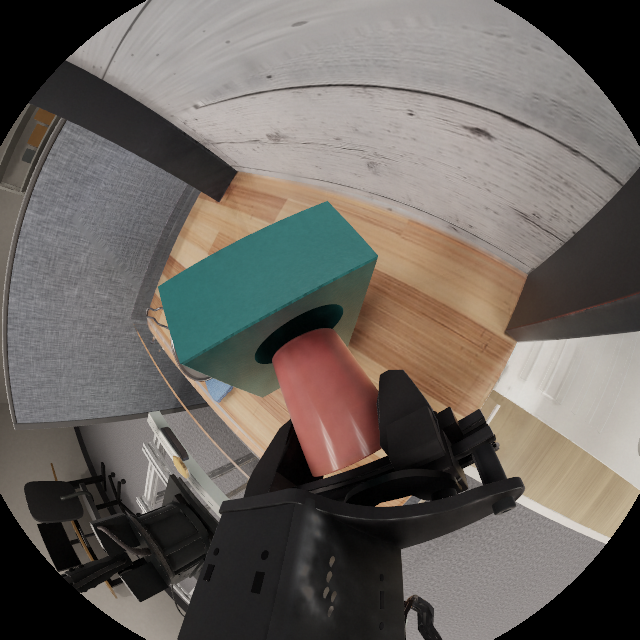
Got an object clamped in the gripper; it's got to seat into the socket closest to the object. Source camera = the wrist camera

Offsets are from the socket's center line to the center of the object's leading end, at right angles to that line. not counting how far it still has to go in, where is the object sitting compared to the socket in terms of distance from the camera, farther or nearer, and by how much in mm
farther, 10.3 mm
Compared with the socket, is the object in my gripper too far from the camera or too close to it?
It's too far from the camera.
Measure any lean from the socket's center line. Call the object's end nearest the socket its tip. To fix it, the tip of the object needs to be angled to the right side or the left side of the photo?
It needs to be angled to the left side.
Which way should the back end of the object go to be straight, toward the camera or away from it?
Away from the camera, by 5°.
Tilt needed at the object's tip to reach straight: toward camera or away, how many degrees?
Toward, 5°
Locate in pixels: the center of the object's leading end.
(304, 348)
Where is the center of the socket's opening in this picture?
(300, 336)
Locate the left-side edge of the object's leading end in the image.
(273, 363)
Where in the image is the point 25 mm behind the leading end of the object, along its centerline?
(328, 396)
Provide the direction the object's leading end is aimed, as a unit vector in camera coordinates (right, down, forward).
[-0.44, -0.80, 0.41]
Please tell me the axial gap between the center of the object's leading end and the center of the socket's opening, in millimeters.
2.3
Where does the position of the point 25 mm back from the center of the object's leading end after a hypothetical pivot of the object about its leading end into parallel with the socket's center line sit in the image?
(333, 394)
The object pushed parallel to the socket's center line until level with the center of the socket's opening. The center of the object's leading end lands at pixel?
(302, 344)
